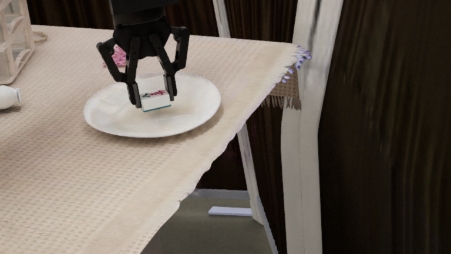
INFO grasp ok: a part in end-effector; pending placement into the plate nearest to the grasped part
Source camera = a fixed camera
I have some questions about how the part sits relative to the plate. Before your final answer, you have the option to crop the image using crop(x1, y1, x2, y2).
crop(40, 0, 260, 220)
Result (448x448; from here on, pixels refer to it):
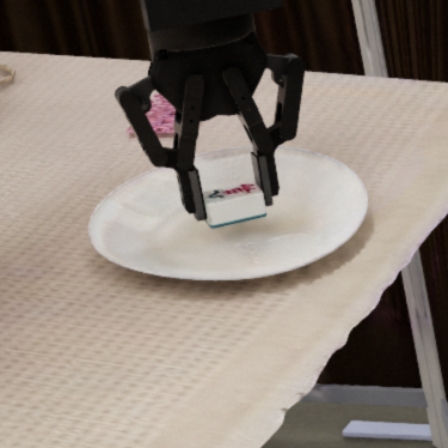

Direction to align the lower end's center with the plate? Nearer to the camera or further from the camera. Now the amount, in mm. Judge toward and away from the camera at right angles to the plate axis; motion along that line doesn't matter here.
further, 0.4 mm

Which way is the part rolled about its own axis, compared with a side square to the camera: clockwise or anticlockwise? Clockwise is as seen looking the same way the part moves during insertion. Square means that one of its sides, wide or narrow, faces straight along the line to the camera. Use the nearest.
anticlockwise

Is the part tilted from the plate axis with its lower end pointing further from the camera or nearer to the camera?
nearer

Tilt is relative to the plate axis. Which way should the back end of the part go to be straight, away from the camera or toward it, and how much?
Toward the camera, 7 degrees.

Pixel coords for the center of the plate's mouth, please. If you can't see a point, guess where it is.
(232,223)

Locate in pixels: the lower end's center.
(234,216)

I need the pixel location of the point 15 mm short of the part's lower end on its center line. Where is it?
(230,197)

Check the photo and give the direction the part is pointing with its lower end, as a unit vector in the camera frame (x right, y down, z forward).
[0.14, 0.93, 0.33]

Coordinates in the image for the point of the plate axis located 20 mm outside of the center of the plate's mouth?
(229,198)

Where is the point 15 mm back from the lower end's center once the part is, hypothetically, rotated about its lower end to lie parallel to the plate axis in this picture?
(232,197)
